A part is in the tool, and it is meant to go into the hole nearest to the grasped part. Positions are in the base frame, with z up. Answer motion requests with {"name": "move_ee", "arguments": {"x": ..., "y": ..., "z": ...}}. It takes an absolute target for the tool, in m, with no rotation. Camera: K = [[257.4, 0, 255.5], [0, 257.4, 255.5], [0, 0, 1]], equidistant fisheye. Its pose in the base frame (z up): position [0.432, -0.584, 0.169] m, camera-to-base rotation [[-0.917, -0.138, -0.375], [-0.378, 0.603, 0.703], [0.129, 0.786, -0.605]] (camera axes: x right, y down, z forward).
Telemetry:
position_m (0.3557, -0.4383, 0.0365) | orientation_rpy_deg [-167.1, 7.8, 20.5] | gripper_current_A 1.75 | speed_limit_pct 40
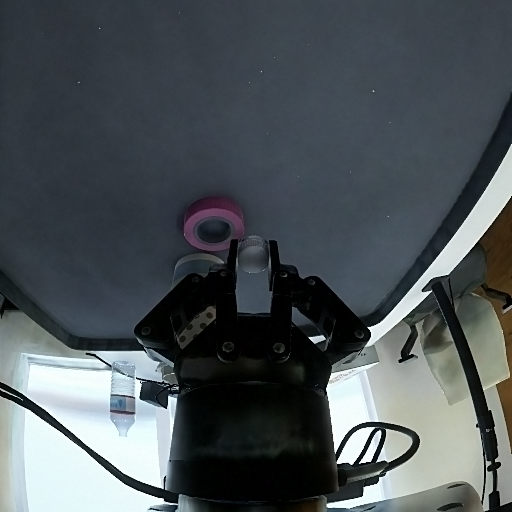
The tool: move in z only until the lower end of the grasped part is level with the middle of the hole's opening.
{"name": "move_ee", "arguments": {"x": 0.3557, "y": -0.4383, "z": 0.0201}}
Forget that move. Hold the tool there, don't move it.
{"name": "move_ee", "arguments": {"x": 0.3557, "y": -0.4383, "z": 0.0365}}
